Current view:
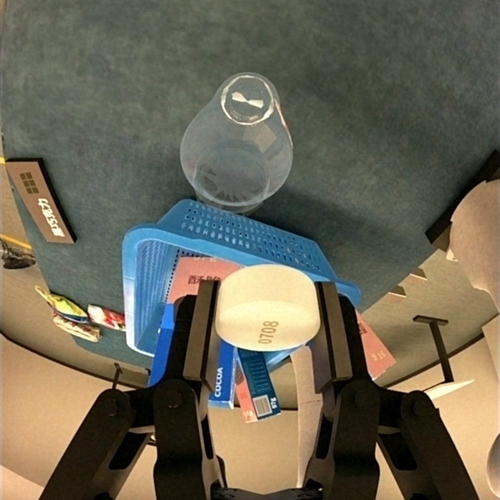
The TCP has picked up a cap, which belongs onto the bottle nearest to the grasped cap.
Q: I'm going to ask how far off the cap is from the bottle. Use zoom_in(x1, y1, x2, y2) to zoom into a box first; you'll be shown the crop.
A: zoom_in(110, 80, 400, 370)
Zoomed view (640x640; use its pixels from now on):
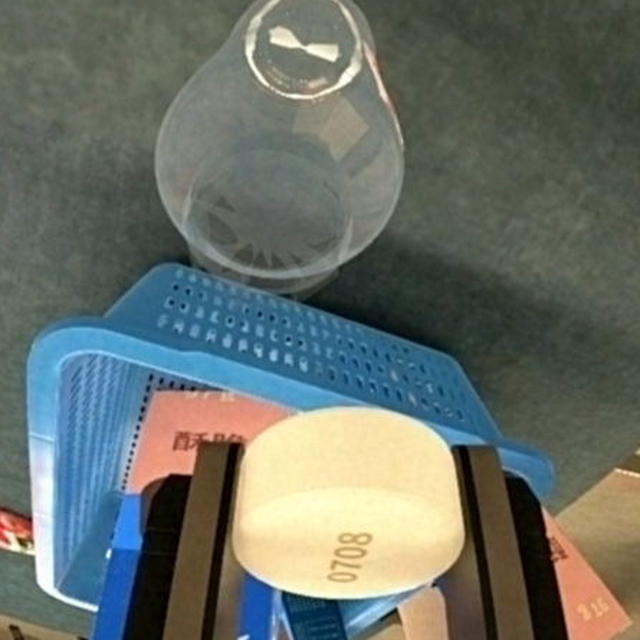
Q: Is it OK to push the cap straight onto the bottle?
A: No. Shift the cap 18 mm left and 20 mm towards the camera. Then push it straight on.
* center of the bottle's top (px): (262, 249)
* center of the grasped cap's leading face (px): (347, 471)
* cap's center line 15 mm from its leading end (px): (348, 550)
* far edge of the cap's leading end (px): (337, 522)
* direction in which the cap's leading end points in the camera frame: [0.03, -0.72, 0.69]
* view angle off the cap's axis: 56 degrees
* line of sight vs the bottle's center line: 34 degrees
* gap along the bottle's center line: 34 mm
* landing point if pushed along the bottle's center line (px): (346, 334)
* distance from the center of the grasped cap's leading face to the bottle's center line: 27 mm
